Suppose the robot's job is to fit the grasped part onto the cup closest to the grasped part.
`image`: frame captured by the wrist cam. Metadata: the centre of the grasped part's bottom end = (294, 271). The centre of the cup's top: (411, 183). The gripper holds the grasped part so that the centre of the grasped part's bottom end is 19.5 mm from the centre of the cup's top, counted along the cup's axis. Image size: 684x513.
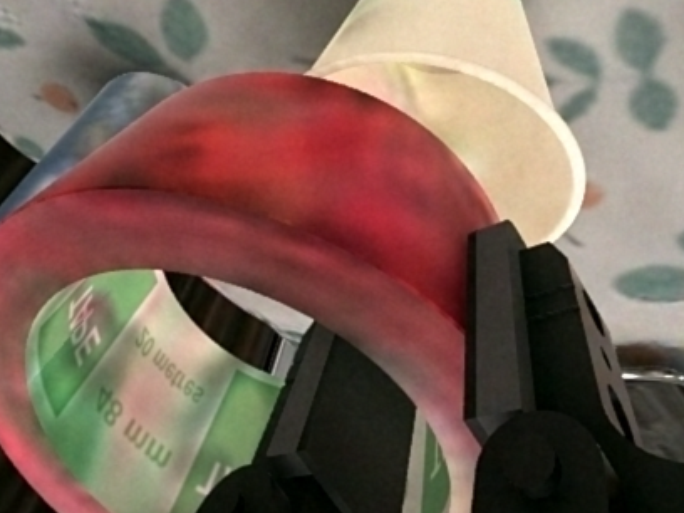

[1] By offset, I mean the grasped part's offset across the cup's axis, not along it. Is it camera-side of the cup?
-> No.
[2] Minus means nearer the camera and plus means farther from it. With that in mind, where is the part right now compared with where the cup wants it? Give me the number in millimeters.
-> +21 mm
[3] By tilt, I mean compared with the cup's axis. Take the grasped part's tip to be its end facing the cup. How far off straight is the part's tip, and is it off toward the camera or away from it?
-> 18°, away from the camera
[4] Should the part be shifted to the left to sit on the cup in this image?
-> No
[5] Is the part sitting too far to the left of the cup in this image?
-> Yes
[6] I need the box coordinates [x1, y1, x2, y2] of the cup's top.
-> [261, 54, 584, 273]
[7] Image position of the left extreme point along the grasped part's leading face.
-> (105, 207)
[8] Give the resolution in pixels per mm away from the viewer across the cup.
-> 2.7
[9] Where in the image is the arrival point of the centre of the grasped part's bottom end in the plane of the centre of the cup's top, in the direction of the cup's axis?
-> (315, 209)
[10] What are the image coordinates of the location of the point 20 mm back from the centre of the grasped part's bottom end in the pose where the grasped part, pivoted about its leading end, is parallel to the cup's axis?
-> (268, 350)
